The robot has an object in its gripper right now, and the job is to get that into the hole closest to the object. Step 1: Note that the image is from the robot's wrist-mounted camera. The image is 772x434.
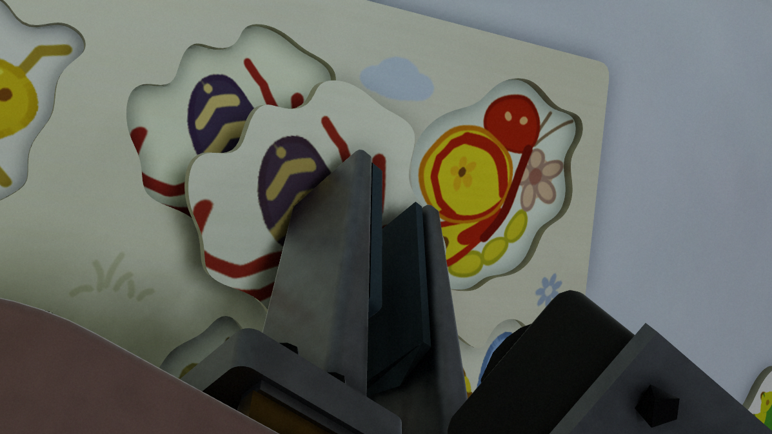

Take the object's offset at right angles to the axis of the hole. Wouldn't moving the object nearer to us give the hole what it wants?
Yes
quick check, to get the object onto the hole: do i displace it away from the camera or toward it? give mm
toward the camera, 8 mm
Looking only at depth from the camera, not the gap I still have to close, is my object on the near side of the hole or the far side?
It's on the far side.
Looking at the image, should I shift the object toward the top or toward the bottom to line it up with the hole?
Shift it toward the top of the image.
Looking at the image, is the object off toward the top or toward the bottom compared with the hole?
It's off toward the bottom of the image.
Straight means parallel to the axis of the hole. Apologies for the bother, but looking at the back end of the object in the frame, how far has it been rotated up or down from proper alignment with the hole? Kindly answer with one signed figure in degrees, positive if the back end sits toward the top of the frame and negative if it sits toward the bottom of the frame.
-2°
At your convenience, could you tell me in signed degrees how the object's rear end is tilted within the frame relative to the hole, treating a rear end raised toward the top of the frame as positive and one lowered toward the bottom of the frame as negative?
-2°
